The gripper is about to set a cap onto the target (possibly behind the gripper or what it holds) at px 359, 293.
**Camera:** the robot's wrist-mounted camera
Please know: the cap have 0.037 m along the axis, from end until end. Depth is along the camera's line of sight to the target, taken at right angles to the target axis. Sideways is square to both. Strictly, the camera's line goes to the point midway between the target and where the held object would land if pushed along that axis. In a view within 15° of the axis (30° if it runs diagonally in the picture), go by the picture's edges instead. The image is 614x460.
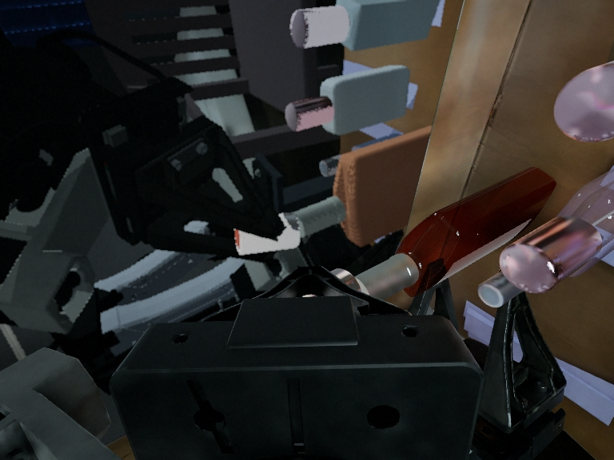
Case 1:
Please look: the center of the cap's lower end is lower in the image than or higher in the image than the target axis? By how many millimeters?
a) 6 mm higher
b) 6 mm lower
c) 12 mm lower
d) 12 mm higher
a
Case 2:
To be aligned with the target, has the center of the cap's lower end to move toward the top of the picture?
No
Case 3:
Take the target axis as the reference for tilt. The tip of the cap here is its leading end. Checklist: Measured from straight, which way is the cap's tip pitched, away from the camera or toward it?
The tip is pitched 14.2° away from the camera.
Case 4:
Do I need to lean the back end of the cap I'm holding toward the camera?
No.
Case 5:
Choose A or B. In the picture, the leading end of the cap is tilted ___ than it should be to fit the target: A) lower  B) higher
B
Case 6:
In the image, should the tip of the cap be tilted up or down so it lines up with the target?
down
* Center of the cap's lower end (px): (345, 288)
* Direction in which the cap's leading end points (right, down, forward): [0.73, -0.31, 0.60]
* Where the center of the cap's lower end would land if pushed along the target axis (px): (353, 283)
